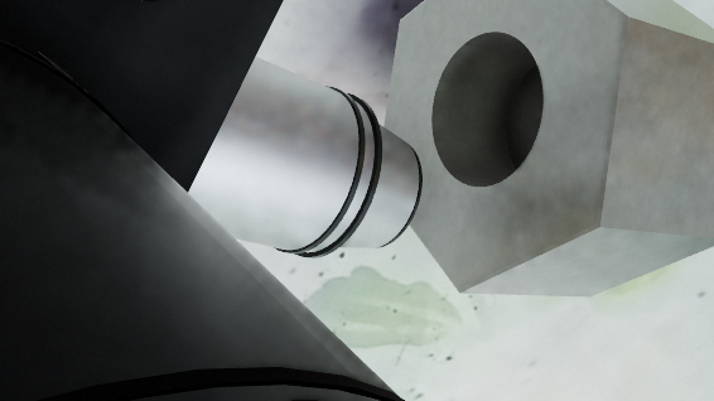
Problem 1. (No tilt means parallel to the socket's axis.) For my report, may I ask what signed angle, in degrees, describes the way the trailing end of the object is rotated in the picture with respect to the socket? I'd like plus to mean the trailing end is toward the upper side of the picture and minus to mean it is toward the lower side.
+9°
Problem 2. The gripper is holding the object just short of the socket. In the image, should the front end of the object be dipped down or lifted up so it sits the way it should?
up
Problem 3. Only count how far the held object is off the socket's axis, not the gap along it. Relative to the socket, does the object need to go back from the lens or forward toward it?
Forward toward the lens, 5.3 mm.
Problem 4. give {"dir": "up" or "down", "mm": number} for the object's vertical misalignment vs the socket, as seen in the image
{"dir": "down", "mm": 21.6}
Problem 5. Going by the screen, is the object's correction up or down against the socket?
The correction is up on the screen.
